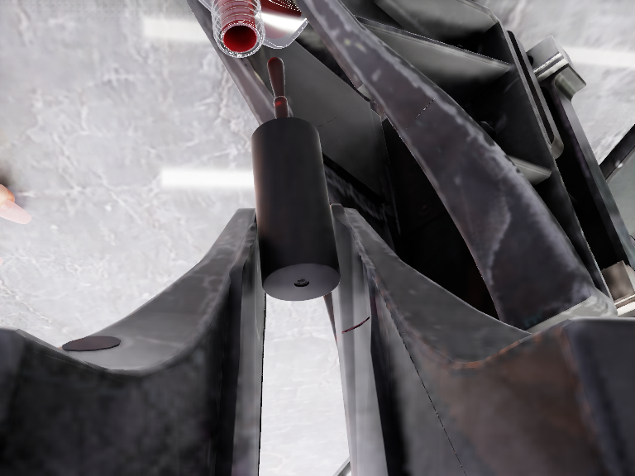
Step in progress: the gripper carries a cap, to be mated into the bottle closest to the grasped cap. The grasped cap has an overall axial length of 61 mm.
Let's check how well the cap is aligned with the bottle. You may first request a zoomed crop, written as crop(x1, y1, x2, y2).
crop(140, 0, 330, 190)
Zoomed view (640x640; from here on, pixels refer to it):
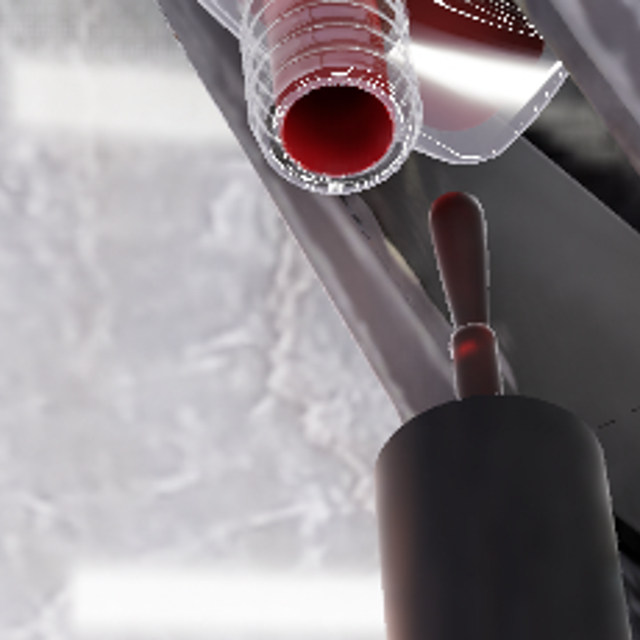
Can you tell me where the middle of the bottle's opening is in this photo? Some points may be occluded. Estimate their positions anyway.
(337, 131)
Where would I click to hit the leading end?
(455, 206)
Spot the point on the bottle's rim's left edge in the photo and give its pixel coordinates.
(283, 137)
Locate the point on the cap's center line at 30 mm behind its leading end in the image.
(493, 533)
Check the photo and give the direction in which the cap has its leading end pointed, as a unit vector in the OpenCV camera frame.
[-0.11, -0.84, 0.54]
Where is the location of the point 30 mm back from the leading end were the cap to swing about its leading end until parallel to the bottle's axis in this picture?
(499, 526)
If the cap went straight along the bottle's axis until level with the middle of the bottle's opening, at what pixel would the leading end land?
(454, 203)
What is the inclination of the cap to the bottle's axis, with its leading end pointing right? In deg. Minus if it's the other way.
+1
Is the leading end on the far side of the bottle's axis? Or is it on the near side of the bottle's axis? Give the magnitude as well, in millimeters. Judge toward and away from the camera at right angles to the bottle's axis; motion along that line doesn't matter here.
far side, 7 mm
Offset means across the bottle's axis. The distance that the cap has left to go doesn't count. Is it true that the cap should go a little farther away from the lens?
No
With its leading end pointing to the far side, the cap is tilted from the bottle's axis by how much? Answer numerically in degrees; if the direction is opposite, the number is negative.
-1
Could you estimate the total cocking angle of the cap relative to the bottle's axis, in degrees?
1°
